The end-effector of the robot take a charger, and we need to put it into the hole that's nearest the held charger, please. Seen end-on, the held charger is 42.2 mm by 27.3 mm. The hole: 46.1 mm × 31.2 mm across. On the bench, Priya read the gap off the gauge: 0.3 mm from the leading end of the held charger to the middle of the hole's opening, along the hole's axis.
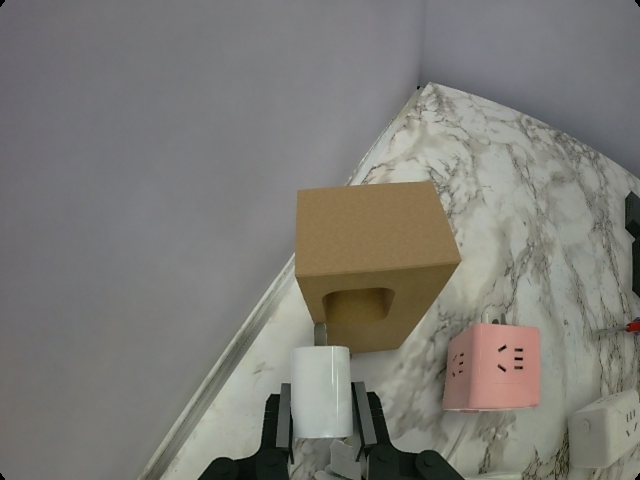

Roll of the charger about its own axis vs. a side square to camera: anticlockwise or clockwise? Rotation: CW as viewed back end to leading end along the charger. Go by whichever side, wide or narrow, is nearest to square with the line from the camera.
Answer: anticlockwise

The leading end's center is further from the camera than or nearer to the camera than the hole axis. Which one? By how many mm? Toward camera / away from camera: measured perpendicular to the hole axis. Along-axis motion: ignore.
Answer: 22 mm further

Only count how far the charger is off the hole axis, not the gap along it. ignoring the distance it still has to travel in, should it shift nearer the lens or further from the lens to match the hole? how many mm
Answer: nearer the lens, 22 mm

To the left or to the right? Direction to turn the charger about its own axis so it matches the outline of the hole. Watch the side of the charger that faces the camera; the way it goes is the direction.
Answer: left

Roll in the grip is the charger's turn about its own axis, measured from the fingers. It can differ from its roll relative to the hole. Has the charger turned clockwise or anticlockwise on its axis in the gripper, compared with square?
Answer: anticlockwise

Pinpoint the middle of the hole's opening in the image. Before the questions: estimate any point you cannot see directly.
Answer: (357, 309)

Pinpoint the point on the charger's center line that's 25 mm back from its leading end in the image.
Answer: (321, 371)

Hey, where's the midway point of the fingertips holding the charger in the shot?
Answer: (322, 402)

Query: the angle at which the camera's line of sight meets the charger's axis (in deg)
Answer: 73

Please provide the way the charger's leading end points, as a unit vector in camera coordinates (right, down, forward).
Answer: [-0.02, -0.82, 0.58]

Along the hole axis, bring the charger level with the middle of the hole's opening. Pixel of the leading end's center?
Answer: (320, 325)
